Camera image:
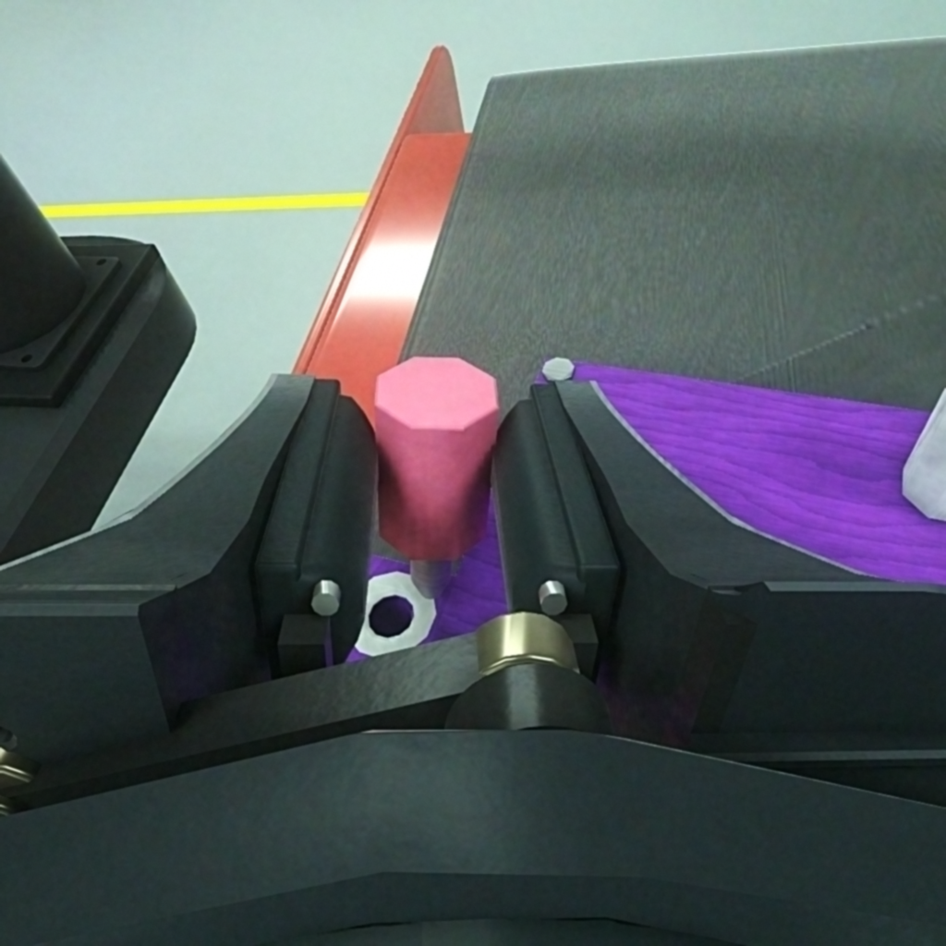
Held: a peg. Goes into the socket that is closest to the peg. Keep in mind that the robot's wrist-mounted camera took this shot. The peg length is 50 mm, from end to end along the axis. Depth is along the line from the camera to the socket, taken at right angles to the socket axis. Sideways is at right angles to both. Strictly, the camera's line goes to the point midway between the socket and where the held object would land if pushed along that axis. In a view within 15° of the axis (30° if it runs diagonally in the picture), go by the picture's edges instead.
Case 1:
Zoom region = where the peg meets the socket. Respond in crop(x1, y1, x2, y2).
crop(290, 450, 520, 680)
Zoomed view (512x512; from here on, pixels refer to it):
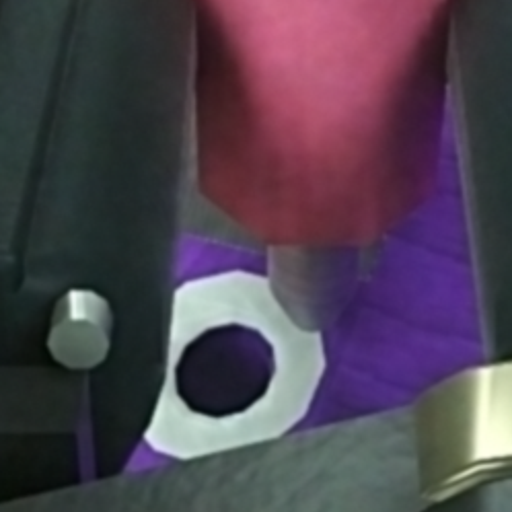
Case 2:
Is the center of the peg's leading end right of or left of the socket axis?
right
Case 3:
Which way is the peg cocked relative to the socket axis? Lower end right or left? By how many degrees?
16° left
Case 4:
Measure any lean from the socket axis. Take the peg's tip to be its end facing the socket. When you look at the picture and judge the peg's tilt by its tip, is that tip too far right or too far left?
The tip is too far left.
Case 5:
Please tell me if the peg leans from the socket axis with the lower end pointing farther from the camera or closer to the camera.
closer
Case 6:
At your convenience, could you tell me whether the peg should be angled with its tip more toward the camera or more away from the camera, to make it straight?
Away
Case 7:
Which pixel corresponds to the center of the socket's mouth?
[222, 364]
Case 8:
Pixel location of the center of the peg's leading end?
[312, 315]
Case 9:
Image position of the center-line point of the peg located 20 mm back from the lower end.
[317, 162]
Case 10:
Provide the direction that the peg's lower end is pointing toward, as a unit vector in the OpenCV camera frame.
[-0.06, 0.74, 0.67]
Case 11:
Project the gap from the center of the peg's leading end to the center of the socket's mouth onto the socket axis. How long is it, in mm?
4.5 mm
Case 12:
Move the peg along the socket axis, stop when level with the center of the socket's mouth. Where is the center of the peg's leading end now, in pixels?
[322, 338]
